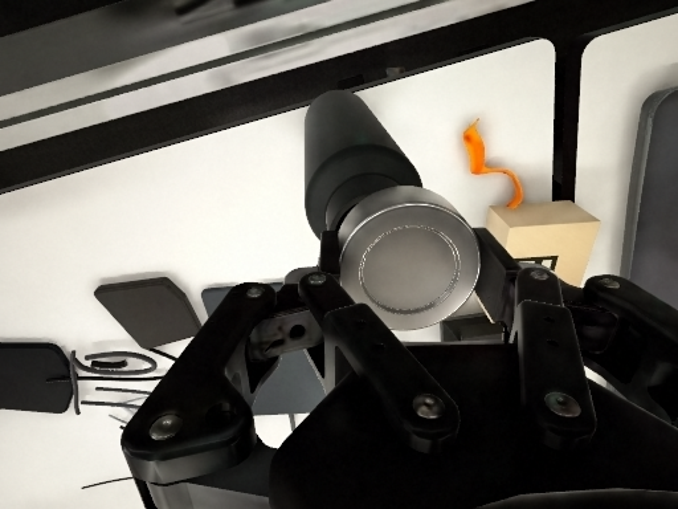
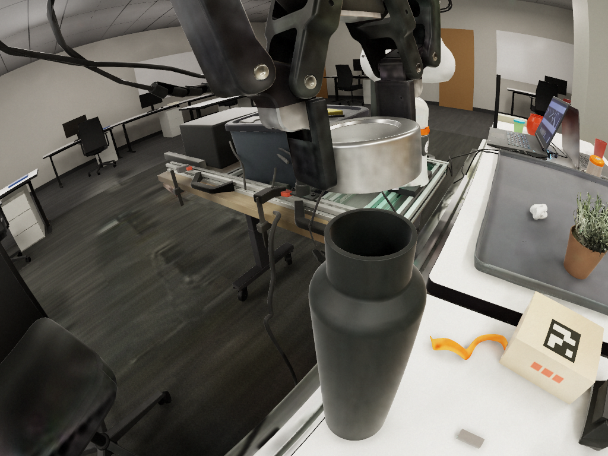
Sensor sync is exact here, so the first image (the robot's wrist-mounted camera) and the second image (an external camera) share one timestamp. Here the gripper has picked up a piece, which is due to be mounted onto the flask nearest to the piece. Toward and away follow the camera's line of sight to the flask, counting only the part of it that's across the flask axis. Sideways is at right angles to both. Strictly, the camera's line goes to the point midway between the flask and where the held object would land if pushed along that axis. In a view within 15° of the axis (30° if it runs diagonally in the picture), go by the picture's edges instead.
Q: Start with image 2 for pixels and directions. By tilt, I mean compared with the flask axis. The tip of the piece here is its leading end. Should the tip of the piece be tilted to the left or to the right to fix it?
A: The tip should be tilted to the left.
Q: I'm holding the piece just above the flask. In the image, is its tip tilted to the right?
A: Yes
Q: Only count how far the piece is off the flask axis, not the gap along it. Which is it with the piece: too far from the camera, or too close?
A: Too far from the camera, 10.6 mm.
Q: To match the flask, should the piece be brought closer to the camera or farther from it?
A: Closer
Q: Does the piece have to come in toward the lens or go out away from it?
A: in
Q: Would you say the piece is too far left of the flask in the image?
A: Yes
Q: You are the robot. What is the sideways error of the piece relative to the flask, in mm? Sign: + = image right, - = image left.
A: -3.1 mm
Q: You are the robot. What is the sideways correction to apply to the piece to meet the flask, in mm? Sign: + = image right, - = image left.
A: +3.1 mm
